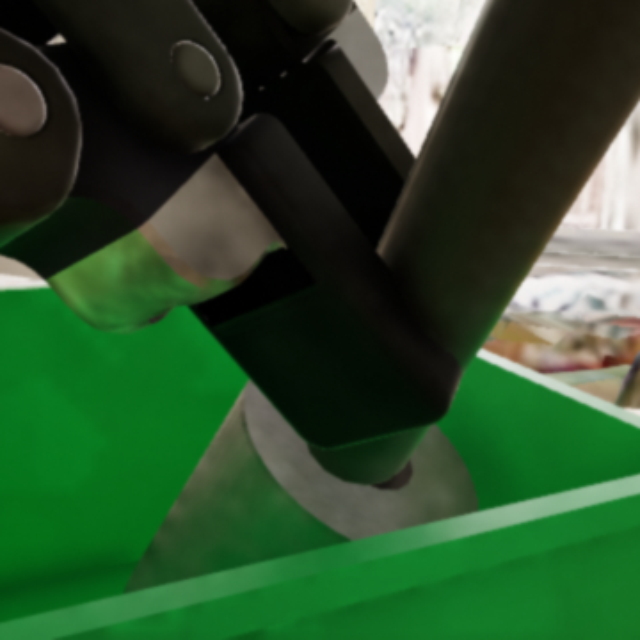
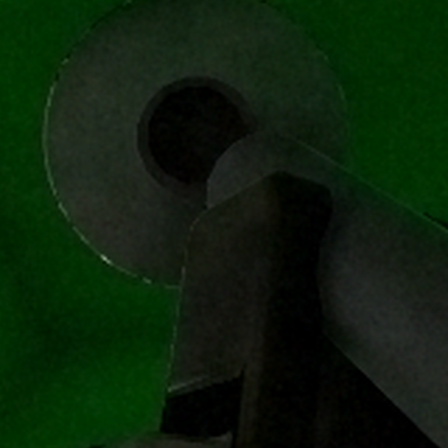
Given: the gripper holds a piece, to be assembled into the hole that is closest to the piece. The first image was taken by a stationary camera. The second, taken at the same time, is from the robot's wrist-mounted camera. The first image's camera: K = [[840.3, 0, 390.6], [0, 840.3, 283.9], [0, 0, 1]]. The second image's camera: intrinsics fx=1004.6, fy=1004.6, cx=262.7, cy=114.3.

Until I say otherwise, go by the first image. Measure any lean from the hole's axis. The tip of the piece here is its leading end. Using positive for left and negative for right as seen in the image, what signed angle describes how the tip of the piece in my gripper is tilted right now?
-4°
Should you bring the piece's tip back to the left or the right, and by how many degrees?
The left, 4°
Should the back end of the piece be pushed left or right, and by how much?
Right, 4°
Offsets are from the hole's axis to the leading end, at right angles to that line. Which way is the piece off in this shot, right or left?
It's off to the left.
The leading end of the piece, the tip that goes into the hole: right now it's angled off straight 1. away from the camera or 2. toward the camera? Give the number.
1
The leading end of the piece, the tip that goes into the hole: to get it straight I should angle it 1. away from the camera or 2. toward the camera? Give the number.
2
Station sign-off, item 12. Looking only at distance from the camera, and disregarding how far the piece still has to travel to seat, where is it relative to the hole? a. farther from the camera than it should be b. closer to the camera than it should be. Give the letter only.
b
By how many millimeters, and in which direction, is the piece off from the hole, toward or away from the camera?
10 mm toward the camera
